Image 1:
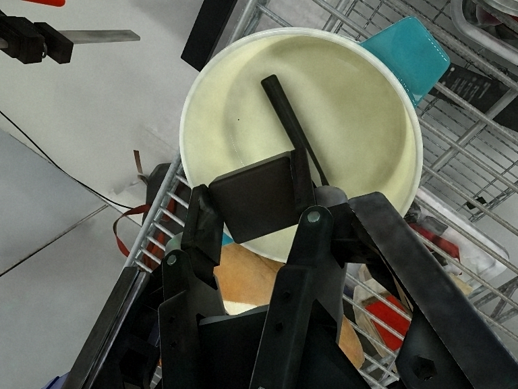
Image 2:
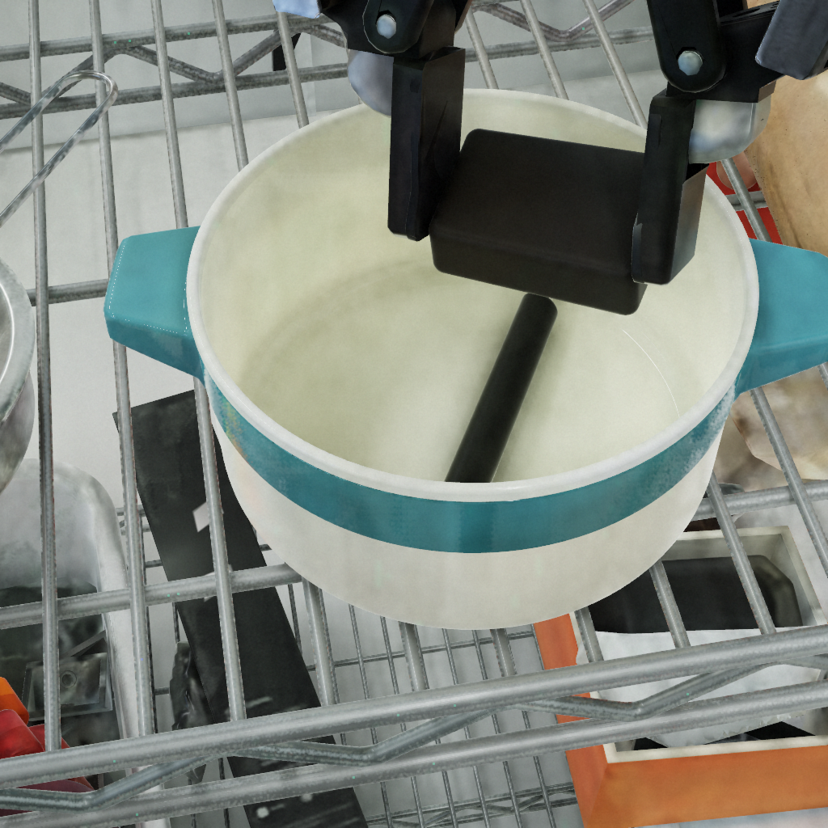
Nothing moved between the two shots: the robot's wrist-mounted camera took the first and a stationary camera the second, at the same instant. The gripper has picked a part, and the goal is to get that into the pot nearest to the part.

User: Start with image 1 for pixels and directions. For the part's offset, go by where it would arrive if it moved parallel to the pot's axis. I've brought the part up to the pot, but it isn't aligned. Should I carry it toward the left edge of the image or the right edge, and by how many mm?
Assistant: The right edge, 9.3 mm
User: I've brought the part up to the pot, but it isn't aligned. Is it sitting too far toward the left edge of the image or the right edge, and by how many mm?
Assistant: The left edge, 9.3 mm
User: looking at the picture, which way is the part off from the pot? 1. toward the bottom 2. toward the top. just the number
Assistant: 1
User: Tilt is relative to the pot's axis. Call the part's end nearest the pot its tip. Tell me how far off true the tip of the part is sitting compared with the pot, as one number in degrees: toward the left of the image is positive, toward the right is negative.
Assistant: 3°
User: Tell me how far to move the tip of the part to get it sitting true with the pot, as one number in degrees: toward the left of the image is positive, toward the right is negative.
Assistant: -3°
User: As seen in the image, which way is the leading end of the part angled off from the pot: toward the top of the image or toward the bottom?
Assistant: bottom
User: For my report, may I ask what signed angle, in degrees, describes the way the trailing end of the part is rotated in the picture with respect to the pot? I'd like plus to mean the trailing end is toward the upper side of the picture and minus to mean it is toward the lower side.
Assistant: +5°
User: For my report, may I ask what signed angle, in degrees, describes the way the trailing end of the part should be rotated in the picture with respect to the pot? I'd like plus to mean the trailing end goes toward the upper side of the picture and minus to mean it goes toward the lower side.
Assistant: -5°
